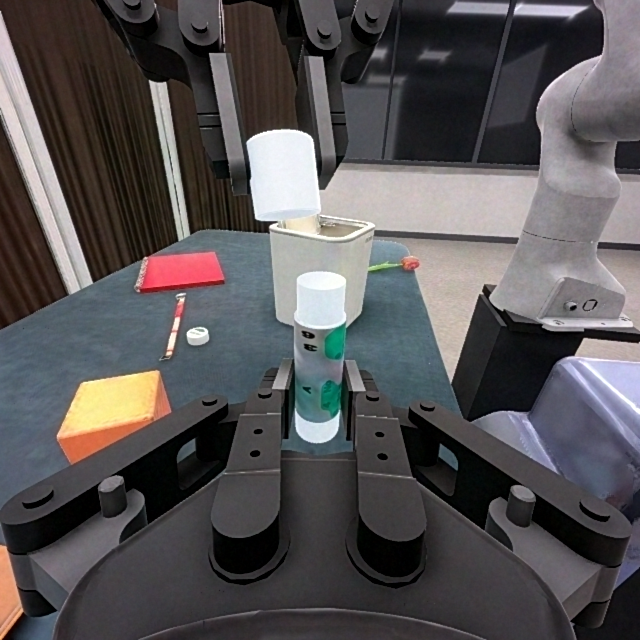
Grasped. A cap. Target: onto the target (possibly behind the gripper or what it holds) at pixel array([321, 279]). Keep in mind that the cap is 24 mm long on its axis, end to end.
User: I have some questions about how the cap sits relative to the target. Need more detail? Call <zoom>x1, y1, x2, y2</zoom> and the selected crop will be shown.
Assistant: <zoom>210, 120, 420, 330</zoom>
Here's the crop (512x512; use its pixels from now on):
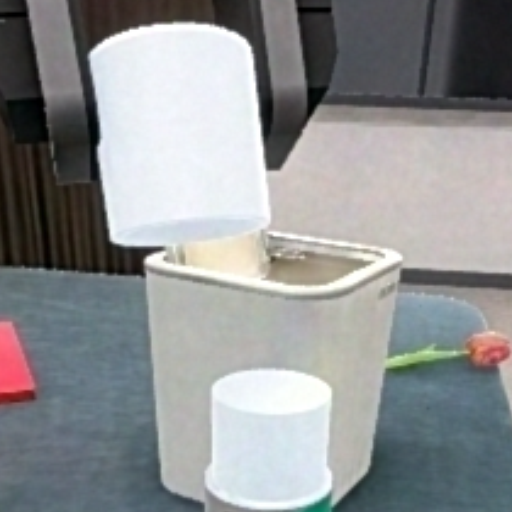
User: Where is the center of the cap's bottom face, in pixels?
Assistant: (191, 232)
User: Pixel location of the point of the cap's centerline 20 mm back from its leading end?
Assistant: (172, 87)
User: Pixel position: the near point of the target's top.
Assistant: (274, 413)
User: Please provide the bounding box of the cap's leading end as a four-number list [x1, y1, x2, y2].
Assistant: [111, 216, 270, 246]
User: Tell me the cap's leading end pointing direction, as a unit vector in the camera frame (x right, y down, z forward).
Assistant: [0.12, 0.97, 0.19]
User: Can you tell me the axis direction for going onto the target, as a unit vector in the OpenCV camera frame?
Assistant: [-0.03, 0.87, 0.49]
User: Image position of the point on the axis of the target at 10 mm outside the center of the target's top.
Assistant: (273, 331)
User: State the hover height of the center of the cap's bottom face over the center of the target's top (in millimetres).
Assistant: 25.7 mm
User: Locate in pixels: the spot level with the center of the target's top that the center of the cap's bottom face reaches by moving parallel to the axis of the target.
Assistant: (194, 394)
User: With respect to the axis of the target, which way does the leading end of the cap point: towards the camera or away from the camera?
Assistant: Towards
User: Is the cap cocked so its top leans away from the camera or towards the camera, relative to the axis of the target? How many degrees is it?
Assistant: Away, 19°
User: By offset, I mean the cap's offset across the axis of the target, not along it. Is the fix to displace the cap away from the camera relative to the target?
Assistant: Yes
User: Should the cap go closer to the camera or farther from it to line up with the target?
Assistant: Farther
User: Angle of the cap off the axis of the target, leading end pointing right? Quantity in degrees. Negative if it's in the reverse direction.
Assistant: 8
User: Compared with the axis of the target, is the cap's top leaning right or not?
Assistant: No
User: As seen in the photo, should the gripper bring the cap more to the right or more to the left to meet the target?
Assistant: It should bring it more to the right.
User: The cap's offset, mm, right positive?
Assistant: -12.8 mm
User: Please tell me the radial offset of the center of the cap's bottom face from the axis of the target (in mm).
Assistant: 13.1 mm
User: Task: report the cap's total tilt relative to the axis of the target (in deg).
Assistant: 20°
